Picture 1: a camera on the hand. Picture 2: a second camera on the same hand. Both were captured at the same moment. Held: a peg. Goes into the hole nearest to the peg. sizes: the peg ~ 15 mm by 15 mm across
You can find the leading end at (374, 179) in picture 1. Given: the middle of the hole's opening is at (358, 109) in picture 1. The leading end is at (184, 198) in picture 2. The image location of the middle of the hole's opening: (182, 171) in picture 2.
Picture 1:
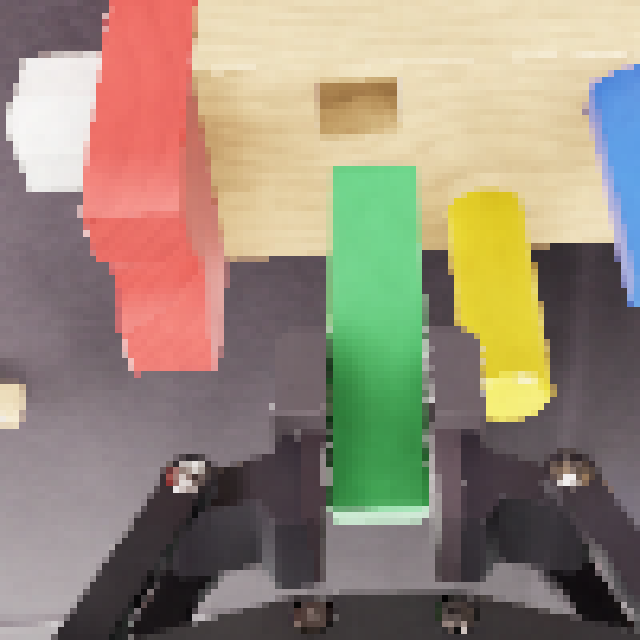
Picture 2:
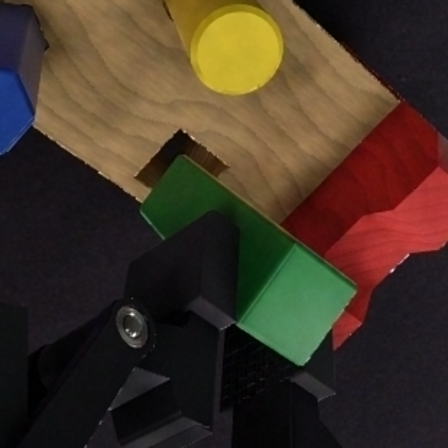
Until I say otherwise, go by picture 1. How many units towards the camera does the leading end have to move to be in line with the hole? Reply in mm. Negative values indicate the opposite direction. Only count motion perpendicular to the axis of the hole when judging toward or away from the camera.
+0.3
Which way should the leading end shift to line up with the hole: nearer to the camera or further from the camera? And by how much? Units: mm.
nearer, 0.3 mm
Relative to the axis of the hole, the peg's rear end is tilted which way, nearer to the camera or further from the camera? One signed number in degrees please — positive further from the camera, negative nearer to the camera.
+16
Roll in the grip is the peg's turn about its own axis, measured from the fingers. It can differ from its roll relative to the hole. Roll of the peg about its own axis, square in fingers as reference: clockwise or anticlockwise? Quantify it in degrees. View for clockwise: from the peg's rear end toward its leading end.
anticlockwise, 2°
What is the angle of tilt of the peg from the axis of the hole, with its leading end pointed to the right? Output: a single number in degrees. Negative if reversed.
+2
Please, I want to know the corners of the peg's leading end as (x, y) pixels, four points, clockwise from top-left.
(329, 163), (418, 161), (417, 194), (333, 195)
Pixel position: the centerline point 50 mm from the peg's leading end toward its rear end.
(379, 488)
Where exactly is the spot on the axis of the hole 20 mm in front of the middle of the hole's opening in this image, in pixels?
(361, 198)
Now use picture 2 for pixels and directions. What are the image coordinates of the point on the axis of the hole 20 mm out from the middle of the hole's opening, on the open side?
(193, 215)
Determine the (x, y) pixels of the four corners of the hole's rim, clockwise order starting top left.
(179, 128), (228, 166), (184, 212), (134, 177)
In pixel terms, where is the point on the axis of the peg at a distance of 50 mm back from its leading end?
(289, 295)
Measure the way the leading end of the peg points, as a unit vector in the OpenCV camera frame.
[-0.38, -0.18, 0.91]
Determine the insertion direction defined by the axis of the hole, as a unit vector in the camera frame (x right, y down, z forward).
[-0.18, -0.37, 0.91]
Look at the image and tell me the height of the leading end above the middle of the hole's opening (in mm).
15.9 mm
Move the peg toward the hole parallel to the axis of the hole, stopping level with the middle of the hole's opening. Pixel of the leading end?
(175, 165)
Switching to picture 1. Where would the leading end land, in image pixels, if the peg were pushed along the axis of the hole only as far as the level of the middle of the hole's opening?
(371, 109)
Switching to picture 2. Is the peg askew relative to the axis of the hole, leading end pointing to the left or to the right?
left
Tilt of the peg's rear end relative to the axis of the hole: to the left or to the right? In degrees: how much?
right, 14°
